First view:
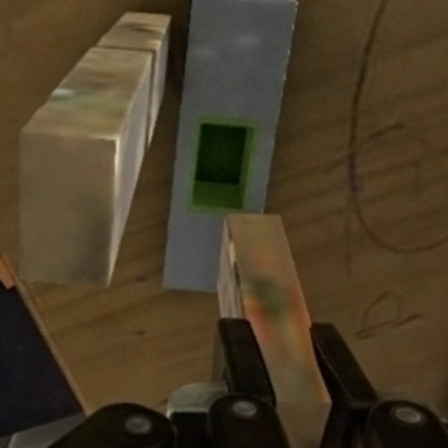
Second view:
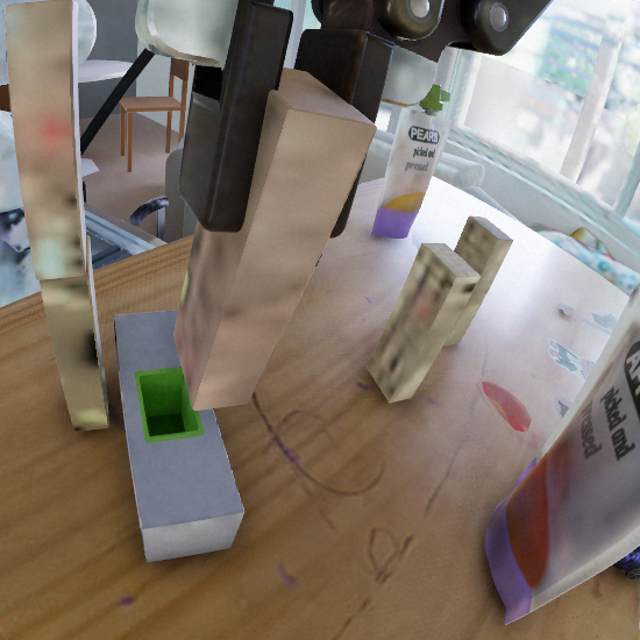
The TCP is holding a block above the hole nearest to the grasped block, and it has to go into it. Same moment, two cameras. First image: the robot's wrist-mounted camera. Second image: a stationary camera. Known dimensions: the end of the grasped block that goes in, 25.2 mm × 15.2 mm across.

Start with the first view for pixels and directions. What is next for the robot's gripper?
Tilt the block's back end 9° toward the camera, pivoting on its leading end. Roll it 2° clockwise, as seen from its back end. Move the block 4.7 mm left and 16.0 mm toward the camera. Then guide it straight in.
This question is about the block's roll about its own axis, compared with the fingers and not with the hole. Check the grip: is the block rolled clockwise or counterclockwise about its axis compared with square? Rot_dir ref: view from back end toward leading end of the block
Counterclockwise
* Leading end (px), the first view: (247,251)
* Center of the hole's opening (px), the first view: (222,167)
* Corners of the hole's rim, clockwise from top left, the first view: (201,122), (254,127), (242,209), (191,204)
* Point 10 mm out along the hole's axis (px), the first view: (222,177)
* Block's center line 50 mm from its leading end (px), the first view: (268,367)
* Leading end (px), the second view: (209,368)
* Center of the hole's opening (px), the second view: (167,401)
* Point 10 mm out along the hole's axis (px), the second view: (167,382)
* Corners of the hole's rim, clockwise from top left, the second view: (138,375), (183,371), (199,430), (149,436)
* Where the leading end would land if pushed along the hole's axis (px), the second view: (200,433)
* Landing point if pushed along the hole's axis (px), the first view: (242,213)
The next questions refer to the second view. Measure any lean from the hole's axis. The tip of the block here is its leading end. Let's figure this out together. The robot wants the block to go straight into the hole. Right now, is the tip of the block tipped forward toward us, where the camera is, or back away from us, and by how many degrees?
Back away from us, 7 degrees.
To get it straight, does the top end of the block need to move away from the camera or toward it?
Away
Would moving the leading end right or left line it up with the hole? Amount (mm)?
Left, 11.7 mm
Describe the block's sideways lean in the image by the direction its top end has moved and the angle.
Right, 6°
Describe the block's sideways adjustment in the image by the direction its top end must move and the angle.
Left, 6°
